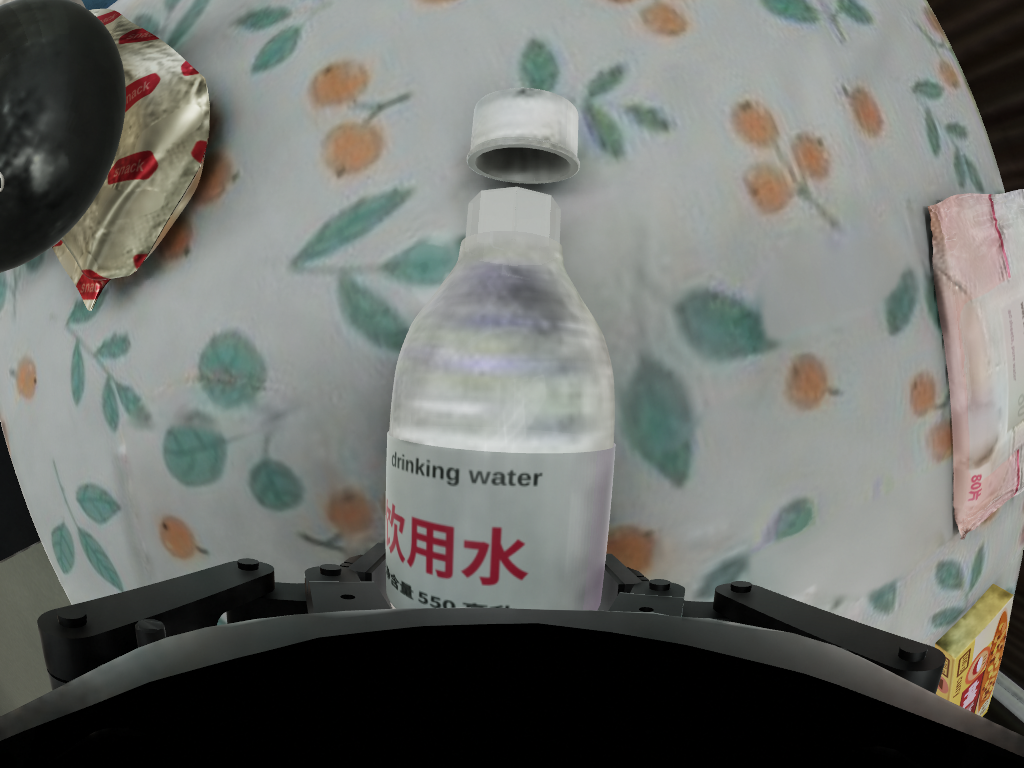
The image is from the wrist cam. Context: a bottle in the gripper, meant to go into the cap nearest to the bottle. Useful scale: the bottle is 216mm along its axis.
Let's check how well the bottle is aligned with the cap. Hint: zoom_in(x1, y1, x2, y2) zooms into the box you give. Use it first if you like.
zoom_in(270, 80, 680, 490)
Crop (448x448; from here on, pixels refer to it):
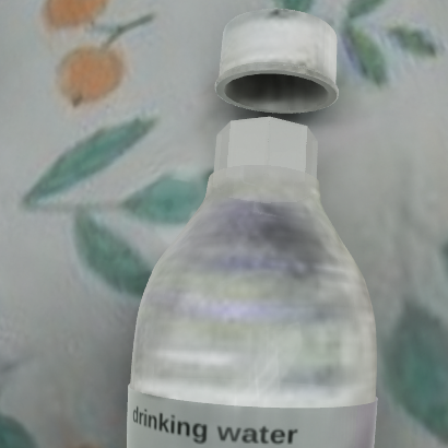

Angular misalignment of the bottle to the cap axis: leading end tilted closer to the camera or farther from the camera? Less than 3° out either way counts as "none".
farther

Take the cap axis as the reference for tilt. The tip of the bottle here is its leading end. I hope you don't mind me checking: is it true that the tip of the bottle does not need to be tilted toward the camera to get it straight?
No

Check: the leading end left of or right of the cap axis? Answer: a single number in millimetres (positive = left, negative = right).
2

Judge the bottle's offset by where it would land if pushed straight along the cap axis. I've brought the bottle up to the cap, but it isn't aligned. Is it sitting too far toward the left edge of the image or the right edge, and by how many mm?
The left edge, 2 mm

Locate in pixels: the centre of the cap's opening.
(276, 93)

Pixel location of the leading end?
(267, 137)

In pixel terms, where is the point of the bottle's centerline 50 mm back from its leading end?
(256, 334)

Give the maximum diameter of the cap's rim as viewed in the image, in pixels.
104 px

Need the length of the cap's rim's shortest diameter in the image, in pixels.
36 px

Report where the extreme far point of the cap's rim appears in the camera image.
(275, 110)

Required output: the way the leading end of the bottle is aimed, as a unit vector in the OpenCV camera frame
[0.05, -1.00, 0.01]

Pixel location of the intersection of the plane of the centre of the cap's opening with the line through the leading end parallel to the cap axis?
(270, 94)

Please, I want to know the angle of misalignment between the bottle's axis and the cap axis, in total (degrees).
6°
